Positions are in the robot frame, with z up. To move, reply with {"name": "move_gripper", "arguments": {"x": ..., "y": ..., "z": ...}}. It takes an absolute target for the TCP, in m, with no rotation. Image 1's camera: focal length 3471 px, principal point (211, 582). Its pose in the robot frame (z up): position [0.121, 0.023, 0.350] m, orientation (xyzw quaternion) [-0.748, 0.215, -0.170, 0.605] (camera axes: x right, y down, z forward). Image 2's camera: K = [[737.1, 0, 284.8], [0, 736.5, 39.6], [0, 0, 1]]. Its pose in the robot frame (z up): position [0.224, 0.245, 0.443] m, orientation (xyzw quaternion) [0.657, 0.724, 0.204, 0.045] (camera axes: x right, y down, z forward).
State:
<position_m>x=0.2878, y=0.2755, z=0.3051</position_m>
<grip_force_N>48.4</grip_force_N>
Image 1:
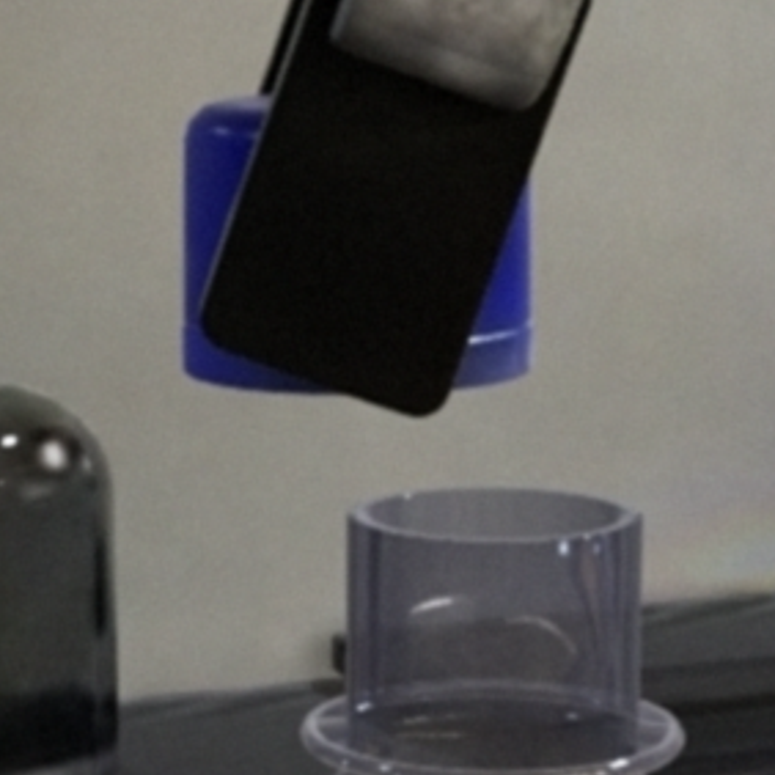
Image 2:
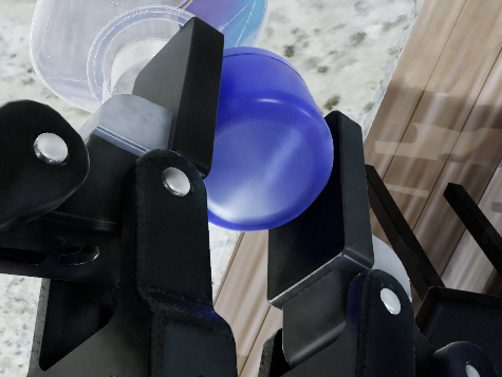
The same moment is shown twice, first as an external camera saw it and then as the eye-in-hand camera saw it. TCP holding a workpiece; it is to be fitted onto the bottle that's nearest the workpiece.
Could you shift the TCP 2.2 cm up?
{"name": "move_gripper", "arguments": {"x": 0.2878, "y": 0.2755, "z": 0.3271}}

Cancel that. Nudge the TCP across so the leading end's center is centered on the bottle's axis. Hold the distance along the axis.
{"name": "move_gripper", "arguments": {"x": 0.2912, "y": 0.2597, "z": 0.3051}}
